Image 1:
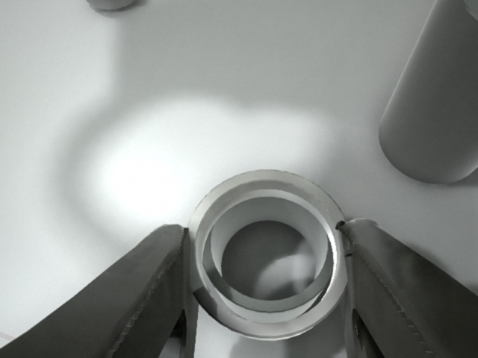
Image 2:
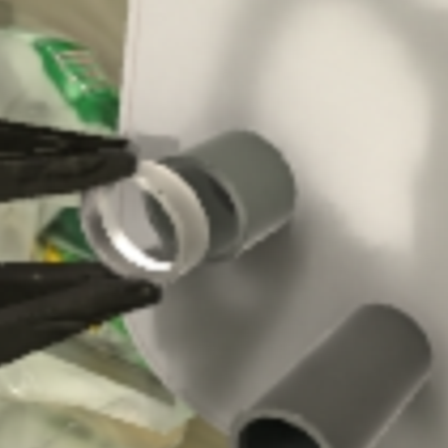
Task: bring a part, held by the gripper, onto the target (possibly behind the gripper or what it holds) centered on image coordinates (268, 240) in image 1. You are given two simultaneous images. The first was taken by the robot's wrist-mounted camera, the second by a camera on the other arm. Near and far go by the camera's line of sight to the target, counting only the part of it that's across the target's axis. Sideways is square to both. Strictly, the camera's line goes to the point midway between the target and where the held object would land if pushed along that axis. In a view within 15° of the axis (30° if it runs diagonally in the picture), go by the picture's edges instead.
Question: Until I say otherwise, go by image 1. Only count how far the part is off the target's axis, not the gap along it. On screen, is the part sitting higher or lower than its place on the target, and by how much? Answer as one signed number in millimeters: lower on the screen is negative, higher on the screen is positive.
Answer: -4.8 mm

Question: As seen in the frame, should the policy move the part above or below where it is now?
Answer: Above

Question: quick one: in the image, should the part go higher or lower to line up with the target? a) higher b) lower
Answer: a
